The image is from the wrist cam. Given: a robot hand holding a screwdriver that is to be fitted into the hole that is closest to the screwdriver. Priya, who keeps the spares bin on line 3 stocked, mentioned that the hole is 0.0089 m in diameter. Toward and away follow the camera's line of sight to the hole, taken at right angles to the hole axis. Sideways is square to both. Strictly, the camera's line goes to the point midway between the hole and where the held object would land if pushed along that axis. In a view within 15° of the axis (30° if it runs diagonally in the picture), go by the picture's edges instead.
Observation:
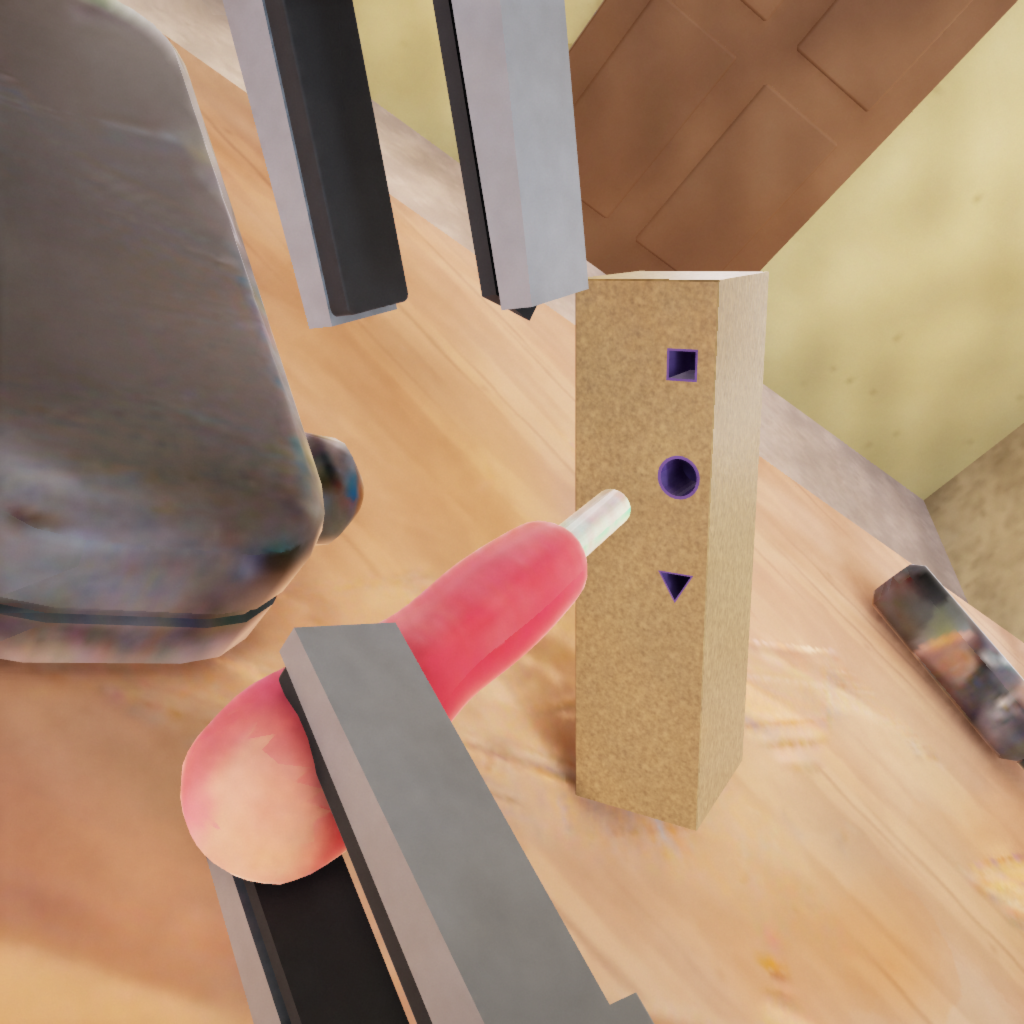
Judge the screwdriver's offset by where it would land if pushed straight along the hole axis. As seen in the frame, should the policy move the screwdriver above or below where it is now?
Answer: Below
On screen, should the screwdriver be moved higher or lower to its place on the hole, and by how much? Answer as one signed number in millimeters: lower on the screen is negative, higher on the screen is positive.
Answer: -2.1 mm
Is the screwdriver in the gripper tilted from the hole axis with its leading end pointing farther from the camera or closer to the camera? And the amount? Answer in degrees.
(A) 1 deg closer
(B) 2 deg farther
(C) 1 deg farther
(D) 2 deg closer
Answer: B
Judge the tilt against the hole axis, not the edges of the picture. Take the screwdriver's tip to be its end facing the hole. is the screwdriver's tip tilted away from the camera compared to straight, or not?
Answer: yes
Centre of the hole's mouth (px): [678, 477]
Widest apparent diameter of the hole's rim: 38 px
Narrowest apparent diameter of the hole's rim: 35 px
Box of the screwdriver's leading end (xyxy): [595, 488, 631, 525]
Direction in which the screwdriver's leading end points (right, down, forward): [0.44, -0.29, 0.85]
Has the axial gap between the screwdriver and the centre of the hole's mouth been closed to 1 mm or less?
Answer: No
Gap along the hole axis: 34.7 mm
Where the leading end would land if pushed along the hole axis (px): [674, 469]
